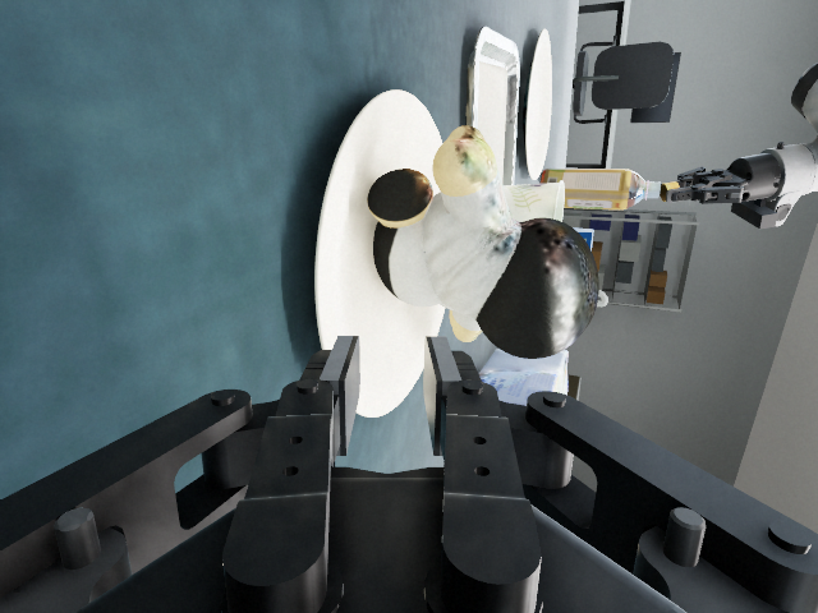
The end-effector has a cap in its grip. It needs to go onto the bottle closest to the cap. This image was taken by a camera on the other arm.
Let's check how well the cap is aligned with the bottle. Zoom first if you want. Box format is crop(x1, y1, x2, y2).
crop(600, 130, 730, 260)
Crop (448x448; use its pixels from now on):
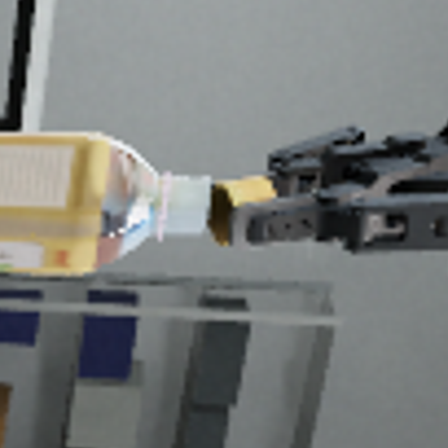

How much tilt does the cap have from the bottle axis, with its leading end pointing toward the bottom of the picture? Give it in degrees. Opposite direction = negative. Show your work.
Leading end at [220, 214]
10 mm back along its center line: [241, 211]
If it were straight, that would be at [242, 215]
The difference has a component of 3.8 px toward the top of the picture
At about 2.03 px/mm, that's 3.8 / 2.03 = 1.9 mm
Its back end leans asin(1.9 / 10) = 11° that way, so its leading end points toward the bottom of the picture
=> 11

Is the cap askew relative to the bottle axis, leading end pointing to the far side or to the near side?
Near side

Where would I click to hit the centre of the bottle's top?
[206, 206]

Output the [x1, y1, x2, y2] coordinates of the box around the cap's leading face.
[207, 182, 234, 246]

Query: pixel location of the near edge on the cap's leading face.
[234, 212]

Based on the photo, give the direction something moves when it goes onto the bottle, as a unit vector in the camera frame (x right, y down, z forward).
[-0.92, -0.12, 0.38]

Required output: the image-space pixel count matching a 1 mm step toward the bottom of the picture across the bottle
2.0

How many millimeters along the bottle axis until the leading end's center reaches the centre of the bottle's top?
7.2 mm

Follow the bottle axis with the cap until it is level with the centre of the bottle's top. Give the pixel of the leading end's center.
[205, 214]
